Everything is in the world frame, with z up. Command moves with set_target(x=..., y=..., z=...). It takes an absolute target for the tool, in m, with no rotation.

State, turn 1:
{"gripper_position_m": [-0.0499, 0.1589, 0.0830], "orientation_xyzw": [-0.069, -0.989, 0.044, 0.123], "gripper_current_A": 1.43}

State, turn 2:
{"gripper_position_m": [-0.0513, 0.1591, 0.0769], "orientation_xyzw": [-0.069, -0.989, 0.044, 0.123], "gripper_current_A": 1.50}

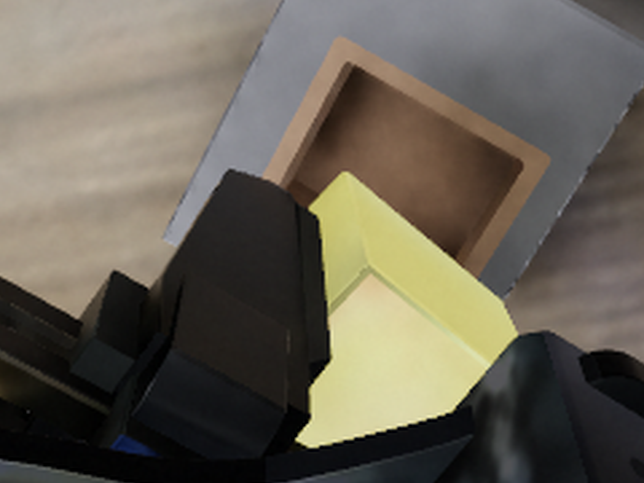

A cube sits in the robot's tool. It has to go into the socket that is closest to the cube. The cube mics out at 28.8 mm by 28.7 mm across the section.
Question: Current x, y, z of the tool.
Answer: [-0.0513, 0.1591, 0.0769]
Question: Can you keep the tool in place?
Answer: set_target(x=-0.0513, y=0.1591, z=0.0769)
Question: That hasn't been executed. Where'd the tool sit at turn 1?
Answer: [-0.0499, 0.1589, 0.0830]
